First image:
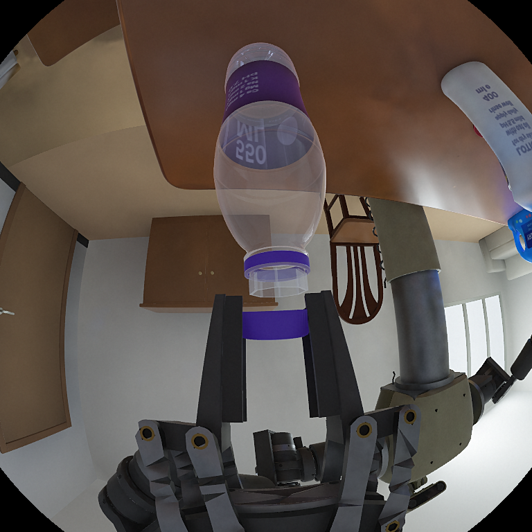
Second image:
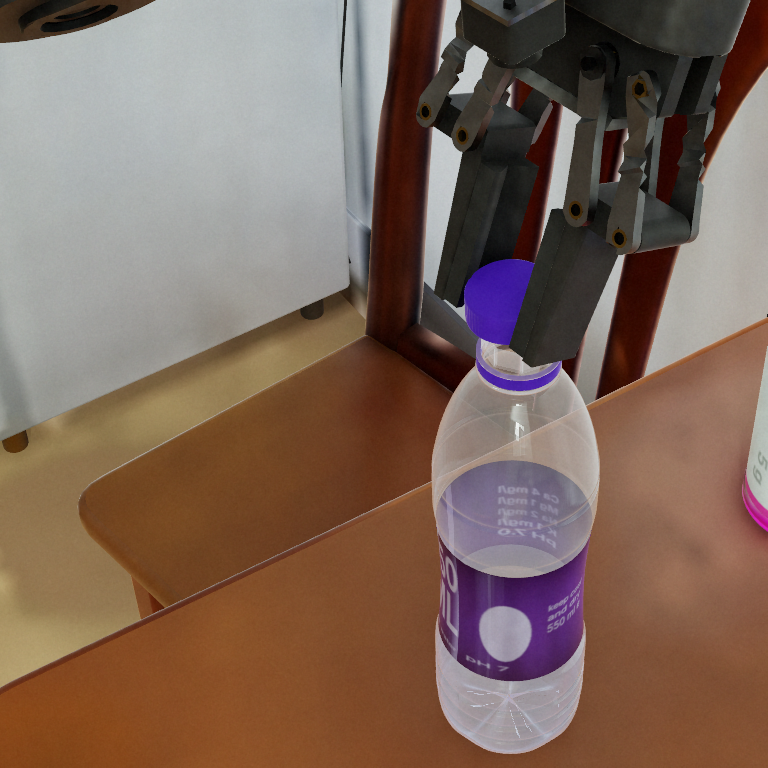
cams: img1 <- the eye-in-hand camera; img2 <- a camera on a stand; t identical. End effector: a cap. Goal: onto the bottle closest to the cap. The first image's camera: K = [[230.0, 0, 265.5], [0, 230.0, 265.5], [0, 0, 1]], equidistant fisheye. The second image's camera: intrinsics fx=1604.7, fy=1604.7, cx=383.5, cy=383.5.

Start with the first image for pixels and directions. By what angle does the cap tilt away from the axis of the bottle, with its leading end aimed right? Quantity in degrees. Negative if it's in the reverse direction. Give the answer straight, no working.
1

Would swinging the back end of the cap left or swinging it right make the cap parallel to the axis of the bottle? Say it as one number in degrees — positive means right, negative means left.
1

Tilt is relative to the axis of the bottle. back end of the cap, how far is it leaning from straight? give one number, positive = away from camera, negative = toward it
+6°

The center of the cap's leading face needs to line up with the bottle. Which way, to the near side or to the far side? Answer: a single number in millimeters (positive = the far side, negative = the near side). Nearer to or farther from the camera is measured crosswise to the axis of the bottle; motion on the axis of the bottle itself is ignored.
-1.7

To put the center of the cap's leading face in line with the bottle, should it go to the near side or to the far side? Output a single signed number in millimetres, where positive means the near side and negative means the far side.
1.7

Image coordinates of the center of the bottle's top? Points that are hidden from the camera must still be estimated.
[278, 292]

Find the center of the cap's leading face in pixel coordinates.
[273, 310]

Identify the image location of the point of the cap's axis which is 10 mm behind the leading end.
[274, 332]

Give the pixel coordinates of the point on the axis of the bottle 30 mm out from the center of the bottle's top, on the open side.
[282, 357]

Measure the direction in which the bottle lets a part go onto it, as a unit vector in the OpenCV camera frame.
[-0.05, -0.95, 0.30]

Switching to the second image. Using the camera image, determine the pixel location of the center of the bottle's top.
[519, 331]

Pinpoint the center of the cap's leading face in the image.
[511, 312]

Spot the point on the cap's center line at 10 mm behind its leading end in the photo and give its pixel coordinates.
[509, 292]

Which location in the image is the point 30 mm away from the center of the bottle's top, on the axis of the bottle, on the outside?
[521, 266]

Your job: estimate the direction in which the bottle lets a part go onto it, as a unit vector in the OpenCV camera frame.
[0.04, 0.72, 0.69]

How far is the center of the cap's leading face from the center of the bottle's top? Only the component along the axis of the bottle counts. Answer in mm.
8.2 mm

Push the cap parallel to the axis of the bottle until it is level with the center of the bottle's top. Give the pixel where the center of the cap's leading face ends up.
[510, 329]

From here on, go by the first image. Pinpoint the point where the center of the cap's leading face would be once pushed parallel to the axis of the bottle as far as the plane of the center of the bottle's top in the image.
[272, 293]

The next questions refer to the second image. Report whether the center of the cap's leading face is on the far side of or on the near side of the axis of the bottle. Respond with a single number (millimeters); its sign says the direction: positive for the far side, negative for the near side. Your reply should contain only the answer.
0.7
